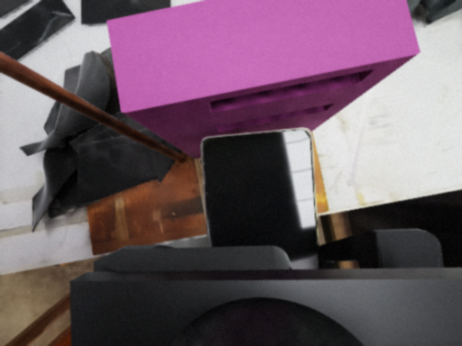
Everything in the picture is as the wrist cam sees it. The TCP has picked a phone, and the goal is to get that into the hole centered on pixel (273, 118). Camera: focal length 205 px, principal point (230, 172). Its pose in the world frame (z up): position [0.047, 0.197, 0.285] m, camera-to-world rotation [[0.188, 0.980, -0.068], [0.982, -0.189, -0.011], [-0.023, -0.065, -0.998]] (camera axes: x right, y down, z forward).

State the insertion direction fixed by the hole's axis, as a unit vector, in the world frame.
[-1.00, 0.00, 0.00]
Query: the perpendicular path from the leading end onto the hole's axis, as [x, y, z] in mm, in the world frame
[0.0, 14.4, 4.7]
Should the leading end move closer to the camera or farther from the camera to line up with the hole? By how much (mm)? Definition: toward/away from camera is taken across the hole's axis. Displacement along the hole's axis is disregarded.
Can't tell exactly from this view: probably between 7.0 mm closer and 4.0 mm farther. I'd look again from closer, or from another side.
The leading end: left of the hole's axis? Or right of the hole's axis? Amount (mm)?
left, 15.0 mm
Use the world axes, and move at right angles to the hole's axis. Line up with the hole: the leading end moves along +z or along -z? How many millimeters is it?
+z, 4.7 mm
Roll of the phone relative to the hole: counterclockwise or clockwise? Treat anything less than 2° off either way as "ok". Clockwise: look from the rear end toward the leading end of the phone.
counterclockwise
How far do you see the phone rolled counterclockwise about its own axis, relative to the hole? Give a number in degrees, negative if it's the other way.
7
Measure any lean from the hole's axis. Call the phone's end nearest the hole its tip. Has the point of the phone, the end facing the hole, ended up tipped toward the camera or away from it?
Toward the camera
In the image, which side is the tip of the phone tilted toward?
Right
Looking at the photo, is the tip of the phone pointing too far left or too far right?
It's pointing too far right.
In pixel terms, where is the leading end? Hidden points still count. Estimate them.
(253, 132)
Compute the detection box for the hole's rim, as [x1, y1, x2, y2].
[215, 103, 335, 132]
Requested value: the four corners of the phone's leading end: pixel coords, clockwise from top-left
(201, 136), (308, 125), (304, 128), (205, 138)
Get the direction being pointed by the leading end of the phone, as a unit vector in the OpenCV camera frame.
[-0.08, -1.00, -0.03]
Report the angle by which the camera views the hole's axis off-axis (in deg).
74°
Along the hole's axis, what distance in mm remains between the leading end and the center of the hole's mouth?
5.5 mm
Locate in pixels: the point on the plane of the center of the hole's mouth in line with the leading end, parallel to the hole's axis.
(251, 124)
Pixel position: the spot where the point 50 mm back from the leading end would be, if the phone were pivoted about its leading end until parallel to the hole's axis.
(267, 204)
